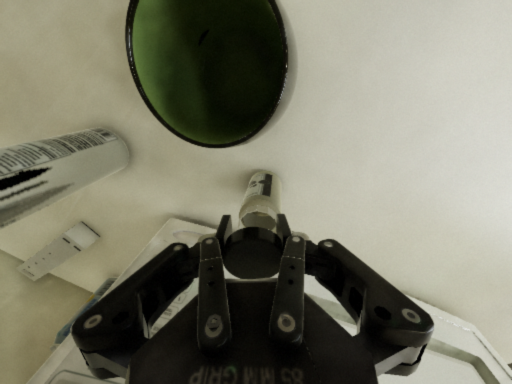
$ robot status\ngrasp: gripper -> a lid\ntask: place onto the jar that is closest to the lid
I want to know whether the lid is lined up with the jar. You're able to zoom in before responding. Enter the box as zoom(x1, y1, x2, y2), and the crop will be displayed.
zoom(190, 170, 310, 290)
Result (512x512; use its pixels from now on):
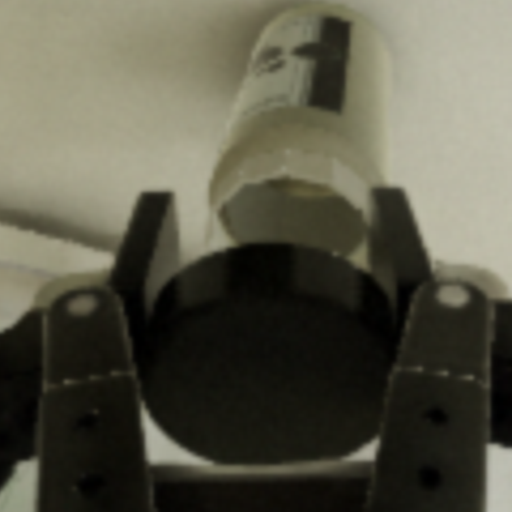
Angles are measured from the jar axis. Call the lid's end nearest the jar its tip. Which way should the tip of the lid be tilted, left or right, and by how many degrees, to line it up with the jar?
Right, 7 degrees
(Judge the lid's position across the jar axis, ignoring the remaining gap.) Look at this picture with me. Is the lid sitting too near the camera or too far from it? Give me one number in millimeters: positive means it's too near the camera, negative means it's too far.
+6 mm
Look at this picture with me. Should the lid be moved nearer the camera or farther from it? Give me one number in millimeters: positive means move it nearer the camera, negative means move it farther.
-6 mm
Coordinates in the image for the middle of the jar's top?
(291,245)
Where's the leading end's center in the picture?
(272,336)
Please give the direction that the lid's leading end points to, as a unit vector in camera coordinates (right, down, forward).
[0.00, -0.51, 0.86]
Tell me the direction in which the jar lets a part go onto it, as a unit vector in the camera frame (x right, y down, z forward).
[0.12, -0.48, 0.87]
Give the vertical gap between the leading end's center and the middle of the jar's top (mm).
32
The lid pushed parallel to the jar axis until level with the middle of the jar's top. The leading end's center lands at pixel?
(292,223)
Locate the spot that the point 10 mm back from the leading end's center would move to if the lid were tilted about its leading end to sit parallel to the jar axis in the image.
(264,381)
